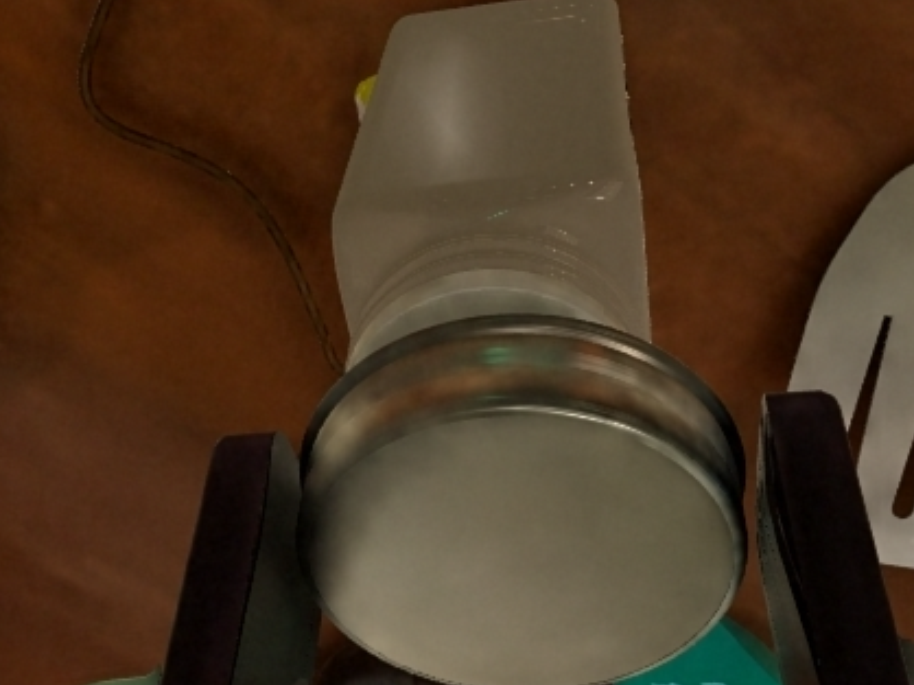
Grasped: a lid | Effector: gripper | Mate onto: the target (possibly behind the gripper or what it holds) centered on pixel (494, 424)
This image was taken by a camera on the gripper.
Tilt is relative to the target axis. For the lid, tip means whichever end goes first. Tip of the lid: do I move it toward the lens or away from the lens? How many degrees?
Away from the lens, 7.8°
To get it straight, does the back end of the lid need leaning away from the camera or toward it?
Toward the camera
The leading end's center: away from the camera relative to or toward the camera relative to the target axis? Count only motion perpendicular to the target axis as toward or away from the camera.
Toward
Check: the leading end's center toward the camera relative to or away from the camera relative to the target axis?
Toward
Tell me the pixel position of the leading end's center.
[519, 482]
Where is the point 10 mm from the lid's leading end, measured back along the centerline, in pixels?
[518, 559]
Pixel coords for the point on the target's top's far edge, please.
[491, 542]
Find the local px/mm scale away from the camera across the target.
6.4
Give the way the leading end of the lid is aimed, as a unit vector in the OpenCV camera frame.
[0.06, -0.68, 0.73]
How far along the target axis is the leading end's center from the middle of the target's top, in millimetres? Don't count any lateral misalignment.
28.0 mm
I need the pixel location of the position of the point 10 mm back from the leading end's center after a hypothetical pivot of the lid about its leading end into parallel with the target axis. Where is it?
[518, 548]
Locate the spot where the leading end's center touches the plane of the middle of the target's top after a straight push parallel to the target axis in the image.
[522, 334]
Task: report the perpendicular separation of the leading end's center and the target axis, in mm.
13.8 mm
